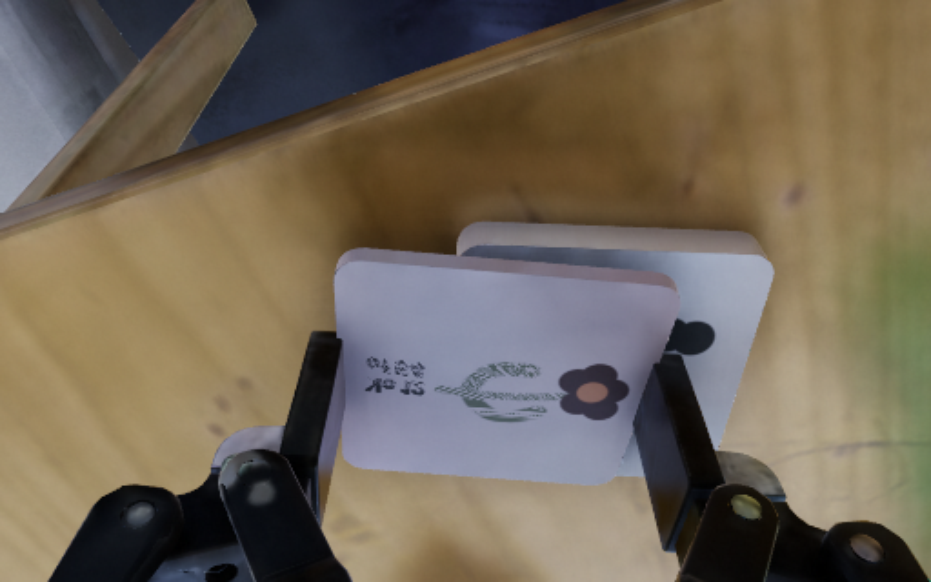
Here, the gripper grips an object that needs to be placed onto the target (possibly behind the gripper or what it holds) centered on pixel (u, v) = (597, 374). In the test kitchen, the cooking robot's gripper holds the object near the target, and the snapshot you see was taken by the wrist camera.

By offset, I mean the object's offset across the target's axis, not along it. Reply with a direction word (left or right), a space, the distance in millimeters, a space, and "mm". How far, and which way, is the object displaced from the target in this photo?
left 24.4 mm
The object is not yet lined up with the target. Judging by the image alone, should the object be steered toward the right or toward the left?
Toward the right
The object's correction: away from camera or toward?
Away from the camera.
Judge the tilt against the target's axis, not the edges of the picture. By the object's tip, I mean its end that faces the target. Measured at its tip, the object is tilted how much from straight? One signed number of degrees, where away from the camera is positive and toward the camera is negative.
-8°
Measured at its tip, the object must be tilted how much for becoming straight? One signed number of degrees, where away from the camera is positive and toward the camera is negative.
+8°
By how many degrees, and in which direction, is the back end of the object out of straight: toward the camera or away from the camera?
8°, away from the camera
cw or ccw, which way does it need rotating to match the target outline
ccw
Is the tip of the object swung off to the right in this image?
Yes.
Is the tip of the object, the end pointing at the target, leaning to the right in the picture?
Yes
